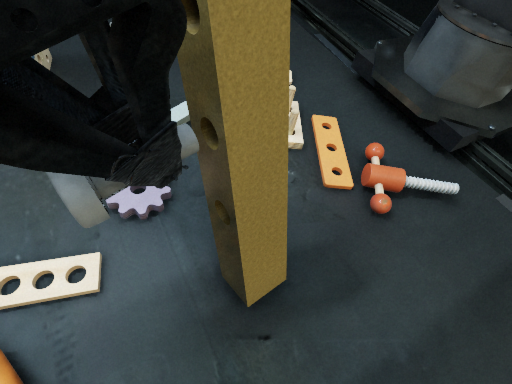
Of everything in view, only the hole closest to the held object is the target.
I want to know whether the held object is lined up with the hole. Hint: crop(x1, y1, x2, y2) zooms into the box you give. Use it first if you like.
crop(50, 30, 270, 250)
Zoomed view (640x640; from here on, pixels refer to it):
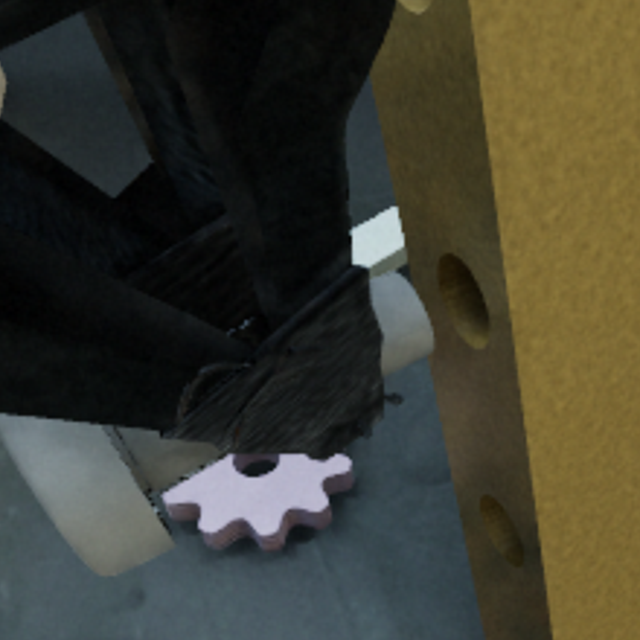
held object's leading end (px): [412, 312]
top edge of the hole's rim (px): [444, 253]
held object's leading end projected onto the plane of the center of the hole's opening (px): [456, 296]
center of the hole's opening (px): [463, 301]
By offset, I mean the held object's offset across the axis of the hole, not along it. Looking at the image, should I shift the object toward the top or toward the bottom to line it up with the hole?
Shift it toward the bottom of the image.
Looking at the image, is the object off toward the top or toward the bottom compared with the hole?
It's off toward the top of the image.
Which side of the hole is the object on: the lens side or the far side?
the far side
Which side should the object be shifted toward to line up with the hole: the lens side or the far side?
the lens side
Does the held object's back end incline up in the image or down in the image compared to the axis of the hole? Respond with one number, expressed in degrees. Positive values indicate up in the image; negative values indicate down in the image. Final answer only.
-3.4
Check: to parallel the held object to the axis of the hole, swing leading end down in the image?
yes
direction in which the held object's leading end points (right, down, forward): [0.79, -0.46, 0.40]
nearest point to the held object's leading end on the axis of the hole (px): [418, 318]
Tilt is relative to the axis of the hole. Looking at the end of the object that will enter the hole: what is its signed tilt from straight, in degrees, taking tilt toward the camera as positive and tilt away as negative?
2.4°
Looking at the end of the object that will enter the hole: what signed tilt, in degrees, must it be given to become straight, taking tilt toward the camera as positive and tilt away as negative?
-2.4°
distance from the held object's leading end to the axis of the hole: 2 mm
